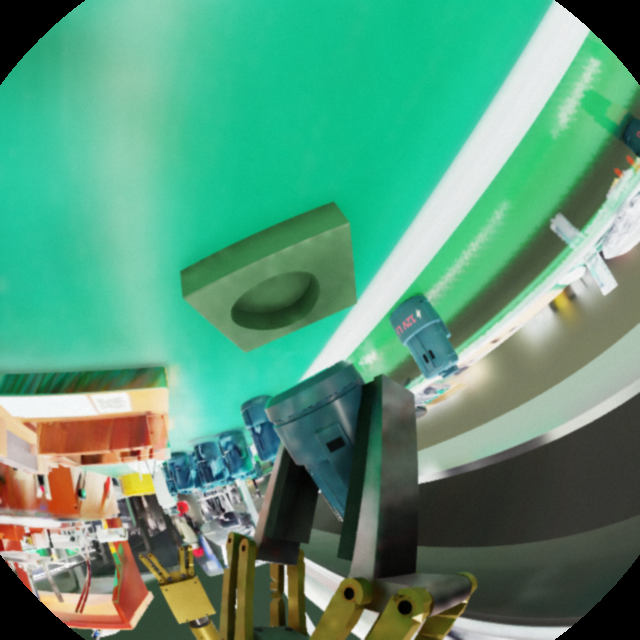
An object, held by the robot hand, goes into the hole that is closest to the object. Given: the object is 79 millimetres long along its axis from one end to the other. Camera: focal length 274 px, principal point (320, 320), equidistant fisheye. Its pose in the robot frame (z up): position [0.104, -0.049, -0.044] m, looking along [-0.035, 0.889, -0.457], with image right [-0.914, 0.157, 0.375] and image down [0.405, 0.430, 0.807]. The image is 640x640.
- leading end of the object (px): (306, 379)
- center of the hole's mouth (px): (278, 305)
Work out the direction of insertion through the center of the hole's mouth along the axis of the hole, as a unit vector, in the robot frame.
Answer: [0.00, 0.00, -1.00]
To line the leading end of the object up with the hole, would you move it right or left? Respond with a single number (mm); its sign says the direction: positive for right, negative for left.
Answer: +1
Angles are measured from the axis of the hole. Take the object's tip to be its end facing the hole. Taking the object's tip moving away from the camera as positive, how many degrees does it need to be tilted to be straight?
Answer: 18°
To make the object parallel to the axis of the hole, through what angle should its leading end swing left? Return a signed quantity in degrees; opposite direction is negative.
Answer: -6
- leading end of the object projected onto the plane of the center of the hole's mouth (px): (278, 308)
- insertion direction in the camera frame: [-0.38, -0.81, 0.46]
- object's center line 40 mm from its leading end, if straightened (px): (341, 462)
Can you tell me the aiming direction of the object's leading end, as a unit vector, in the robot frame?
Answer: [0.08, -0.31, -0.95]
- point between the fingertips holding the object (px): (344, 404)
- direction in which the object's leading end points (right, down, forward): [-0.48, -0.87, 0.15]
